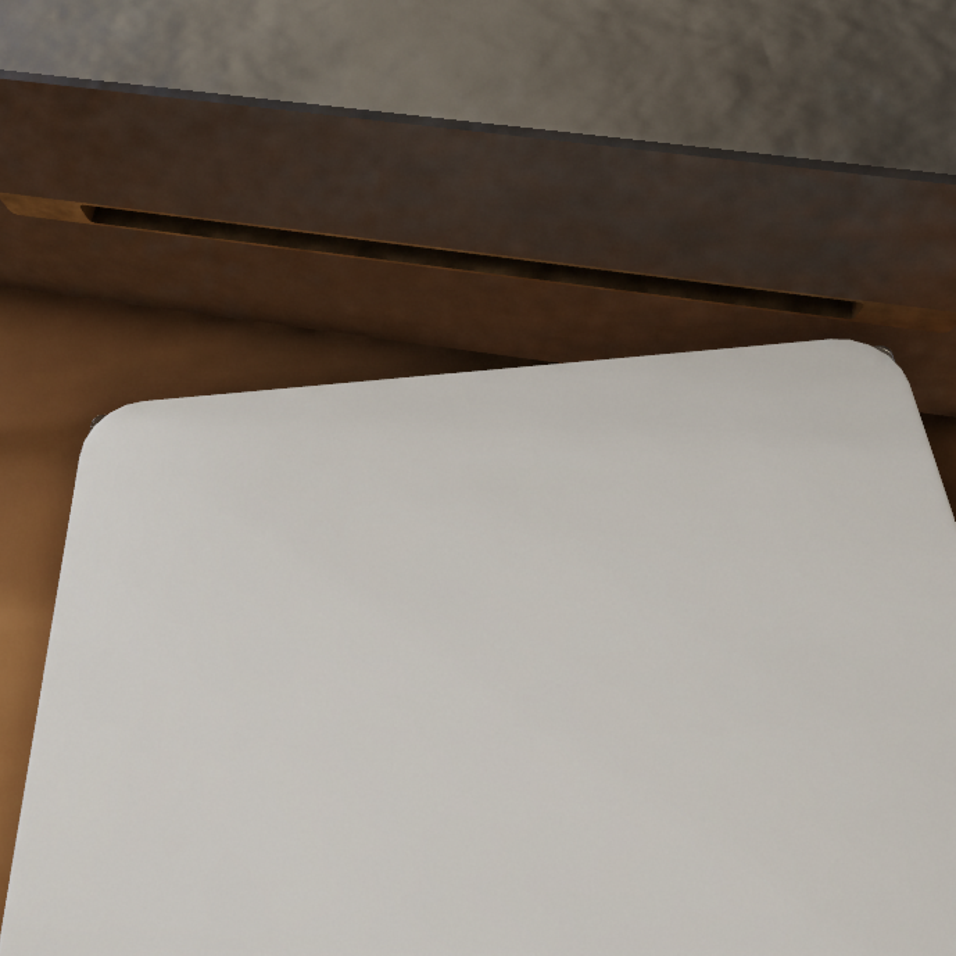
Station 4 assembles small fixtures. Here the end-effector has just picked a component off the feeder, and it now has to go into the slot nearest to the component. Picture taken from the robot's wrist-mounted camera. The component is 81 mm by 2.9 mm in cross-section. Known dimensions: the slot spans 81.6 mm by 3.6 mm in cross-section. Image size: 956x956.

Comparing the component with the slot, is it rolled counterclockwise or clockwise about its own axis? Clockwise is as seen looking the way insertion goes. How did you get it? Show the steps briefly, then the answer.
Across its leading end, its midline runs from (120, 408) to (857, 342)
Matched to the slot, that would run from (110, 394) to (849, 358)
So it's rolled about 4° counterclockwise
So: Counterclockwise
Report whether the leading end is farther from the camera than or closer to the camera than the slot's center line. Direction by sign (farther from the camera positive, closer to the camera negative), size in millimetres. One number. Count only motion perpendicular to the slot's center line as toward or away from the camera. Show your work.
Leading end at (476, 376), slot at (454, 260)
Gap along the axis ≈ 11.9 mm
Pushed straight in, it lands at (494, 274)
Its miss has a component of 7.1 px farther from the camera
Scale that way ≈ 4.75 px/mm
Offset = 7.1 / 4.75 = 1.5 mm
So: 1.5
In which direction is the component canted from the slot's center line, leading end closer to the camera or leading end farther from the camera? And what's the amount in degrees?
Farther, 11°
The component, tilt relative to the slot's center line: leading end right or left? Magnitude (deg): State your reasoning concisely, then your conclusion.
Leading end at (476, 376)
50 mm back along its center line: (515, 932)
If it were straight, that would be at (384, 917)
The difference has a component of 122.0 px right
At about 12.58 px/mm, that's 122.0 / 12.58 = 9.7 mm
Its tail end leans asin(9.7 / 50) = 11° that way, so its leading end points left
So: Left, 11°
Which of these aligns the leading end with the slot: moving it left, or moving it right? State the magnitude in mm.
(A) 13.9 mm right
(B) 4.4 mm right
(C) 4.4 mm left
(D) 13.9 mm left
C
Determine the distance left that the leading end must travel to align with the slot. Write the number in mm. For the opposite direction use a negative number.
4.4
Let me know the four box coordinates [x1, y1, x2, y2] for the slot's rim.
[77, 204, 866, 319]
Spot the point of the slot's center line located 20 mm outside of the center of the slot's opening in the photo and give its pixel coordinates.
(421, 438)
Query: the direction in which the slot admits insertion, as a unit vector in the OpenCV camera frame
[0.17, -0.92, 0.34]
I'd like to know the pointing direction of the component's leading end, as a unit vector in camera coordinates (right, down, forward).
[-0.03, -0.86, 0.50]
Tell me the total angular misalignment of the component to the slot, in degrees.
15°
